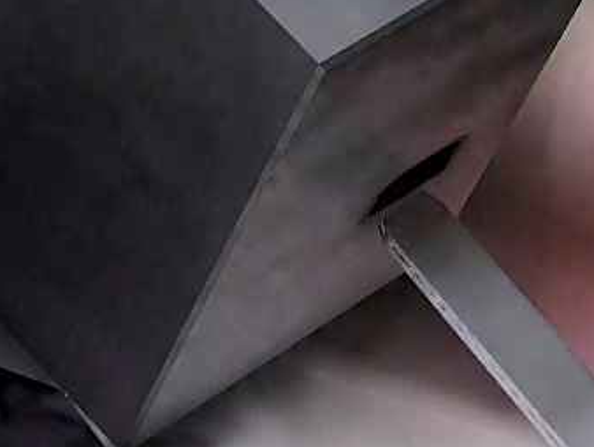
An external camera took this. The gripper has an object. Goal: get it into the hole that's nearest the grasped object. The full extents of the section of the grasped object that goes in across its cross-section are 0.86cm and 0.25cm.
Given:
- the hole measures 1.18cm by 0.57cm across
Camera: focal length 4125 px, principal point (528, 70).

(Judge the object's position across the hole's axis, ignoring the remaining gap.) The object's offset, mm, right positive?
-3.1 mm
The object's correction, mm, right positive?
3.1 mm
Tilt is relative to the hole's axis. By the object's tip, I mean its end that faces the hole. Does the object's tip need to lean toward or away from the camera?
It needs to lean away from the camera.
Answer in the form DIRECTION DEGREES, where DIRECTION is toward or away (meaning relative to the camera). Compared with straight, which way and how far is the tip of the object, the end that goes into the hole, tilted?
toward 9.0
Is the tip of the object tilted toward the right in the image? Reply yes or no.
yes
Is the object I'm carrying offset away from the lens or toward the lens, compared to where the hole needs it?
It's offset away from the lens.
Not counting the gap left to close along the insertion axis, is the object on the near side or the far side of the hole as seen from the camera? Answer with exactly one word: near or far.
far
